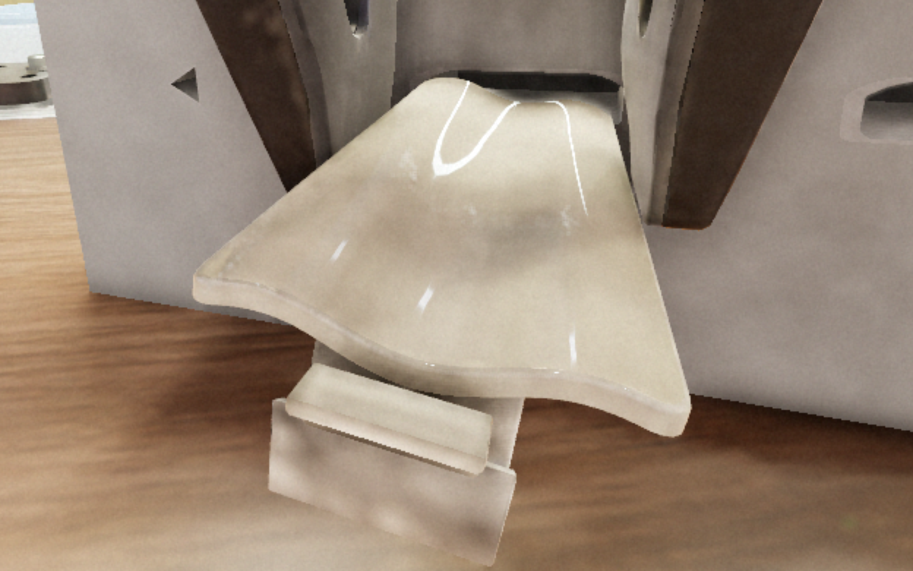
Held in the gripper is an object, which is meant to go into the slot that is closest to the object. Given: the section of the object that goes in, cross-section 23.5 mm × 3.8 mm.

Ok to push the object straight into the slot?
Not yet. Swing the object's rear end 4° left, pivoting on its leading end. Turn it 10° counterclockwise, as seen from its rear end. Then push it straight in.
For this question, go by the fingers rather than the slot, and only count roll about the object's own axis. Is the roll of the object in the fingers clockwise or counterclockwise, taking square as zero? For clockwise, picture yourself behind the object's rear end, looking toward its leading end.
Clockwise
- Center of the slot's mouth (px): [518, 96]
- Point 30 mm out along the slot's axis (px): [470, 164]
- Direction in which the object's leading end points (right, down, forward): [0.25, -0.29, 0.92]
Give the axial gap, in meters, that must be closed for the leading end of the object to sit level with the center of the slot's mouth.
Hard to tell when looking along the axis: about 0.0000 to 0.0070 m. A side view would help.
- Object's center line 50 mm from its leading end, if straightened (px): [386, 287]
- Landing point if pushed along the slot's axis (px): [518, 96]
